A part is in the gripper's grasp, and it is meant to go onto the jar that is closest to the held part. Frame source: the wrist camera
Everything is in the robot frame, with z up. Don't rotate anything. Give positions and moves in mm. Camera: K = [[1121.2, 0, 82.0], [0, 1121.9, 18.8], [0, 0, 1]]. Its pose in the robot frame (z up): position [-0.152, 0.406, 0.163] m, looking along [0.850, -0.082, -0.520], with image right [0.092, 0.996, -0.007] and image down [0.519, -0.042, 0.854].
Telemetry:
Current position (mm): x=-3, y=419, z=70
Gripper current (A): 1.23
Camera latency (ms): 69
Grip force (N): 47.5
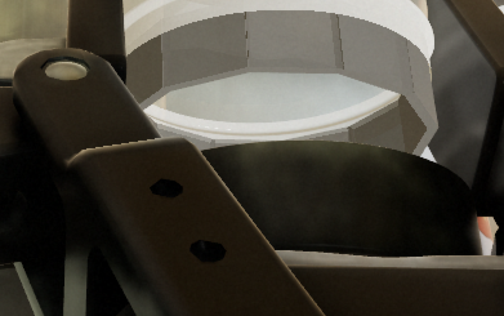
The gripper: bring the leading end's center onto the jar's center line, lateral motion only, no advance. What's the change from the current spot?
x=-2, y=0, z=0
